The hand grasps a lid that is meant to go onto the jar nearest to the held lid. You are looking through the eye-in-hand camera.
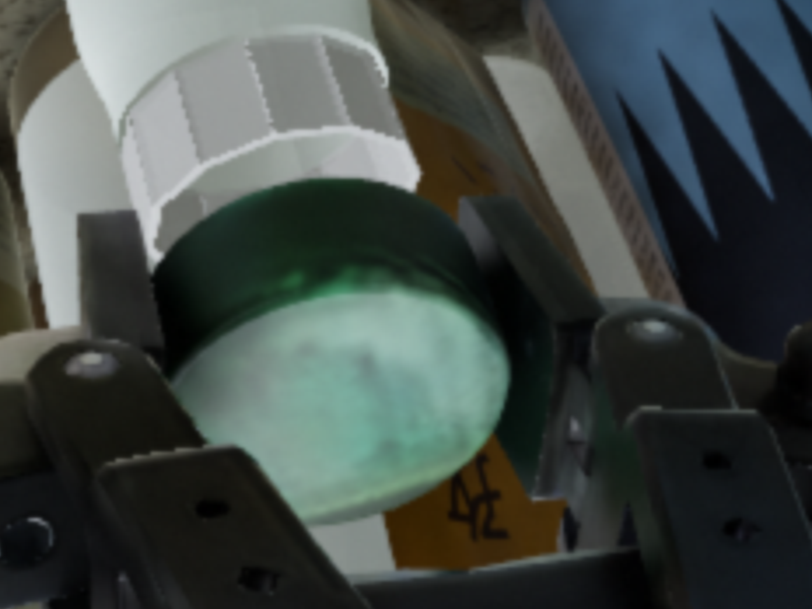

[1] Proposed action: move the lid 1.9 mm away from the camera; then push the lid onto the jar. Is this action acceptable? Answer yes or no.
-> No. Swing the lid's back end 3 degrees right and 20 degrees away from the camera, pivoting on its leading end. Then make that move, and slide it straight on.
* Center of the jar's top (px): (282, 211)
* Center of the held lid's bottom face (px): (309, 311)
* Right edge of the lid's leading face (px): (479, 263)
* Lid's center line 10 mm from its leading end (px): (323, 372)
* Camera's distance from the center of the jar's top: 17.5 cm
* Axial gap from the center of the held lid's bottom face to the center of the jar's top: 15.2 mm
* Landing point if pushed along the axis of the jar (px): (277, 205)
